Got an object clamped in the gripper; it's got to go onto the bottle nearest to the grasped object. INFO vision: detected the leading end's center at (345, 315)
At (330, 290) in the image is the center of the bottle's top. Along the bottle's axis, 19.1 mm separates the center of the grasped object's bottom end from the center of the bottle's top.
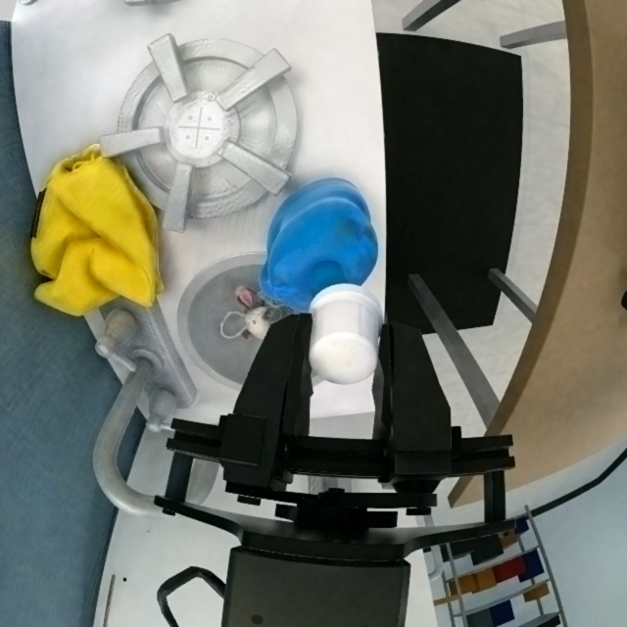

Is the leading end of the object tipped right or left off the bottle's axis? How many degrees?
right, 8 degrees

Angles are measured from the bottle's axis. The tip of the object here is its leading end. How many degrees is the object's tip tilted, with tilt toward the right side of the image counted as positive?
8°

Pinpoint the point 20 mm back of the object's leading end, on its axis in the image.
(343, 354)

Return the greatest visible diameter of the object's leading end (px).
74 px

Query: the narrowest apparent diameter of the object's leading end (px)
61 px

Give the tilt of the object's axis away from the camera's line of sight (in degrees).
34 degrees

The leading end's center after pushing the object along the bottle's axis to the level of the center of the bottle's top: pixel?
(339, 288)

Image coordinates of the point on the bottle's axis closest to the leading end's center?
(335, 317)
